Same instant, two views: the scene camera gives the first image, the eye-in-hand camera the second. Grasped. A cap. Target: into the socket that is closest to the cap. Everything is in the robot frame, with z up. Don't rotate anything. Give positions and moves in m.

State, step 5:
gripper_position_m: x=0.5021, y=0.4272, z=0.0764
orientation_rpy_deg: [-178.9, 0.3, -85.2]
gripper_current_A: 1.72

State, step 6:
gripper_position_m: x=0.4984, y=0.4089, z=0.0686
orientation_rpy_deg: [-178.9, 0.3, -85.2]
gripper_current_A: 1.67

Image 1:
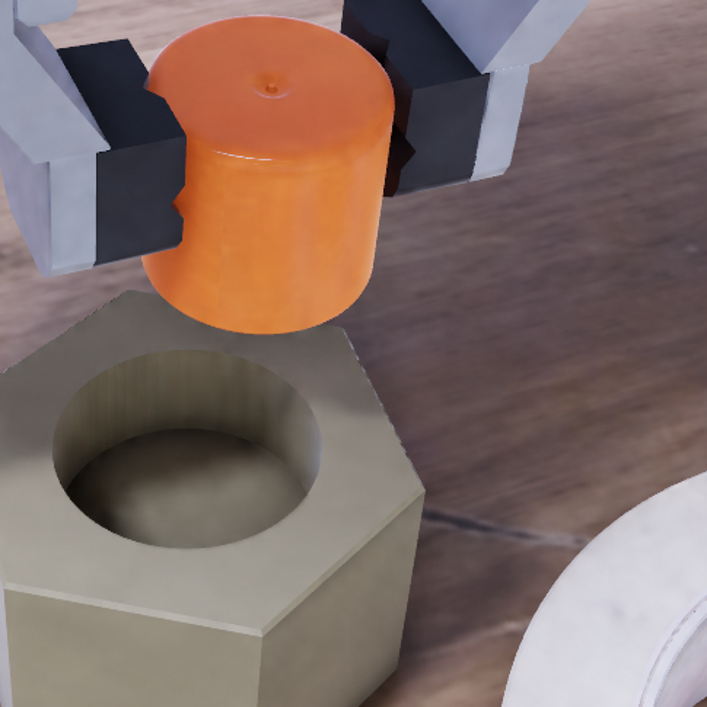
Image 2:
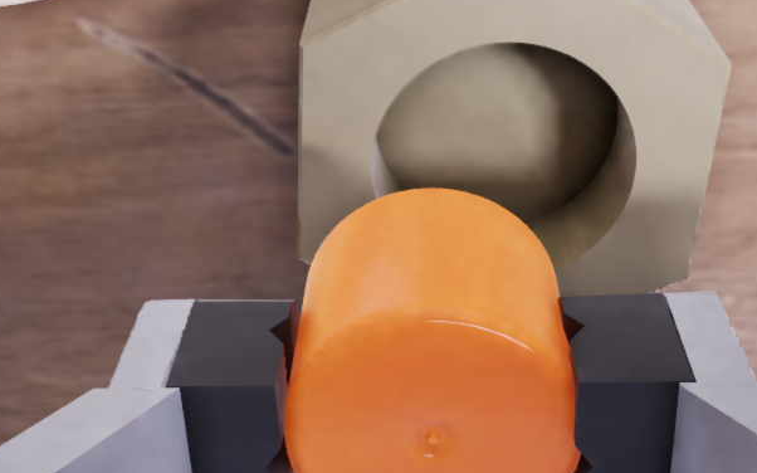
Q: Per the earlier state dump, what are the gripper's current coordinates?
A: x=0.4984, y=0.4089, z=0.0686
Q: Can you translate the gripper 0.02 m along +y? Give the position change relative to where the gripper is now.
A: x=0.0000, y=0.0200, z=0.0000
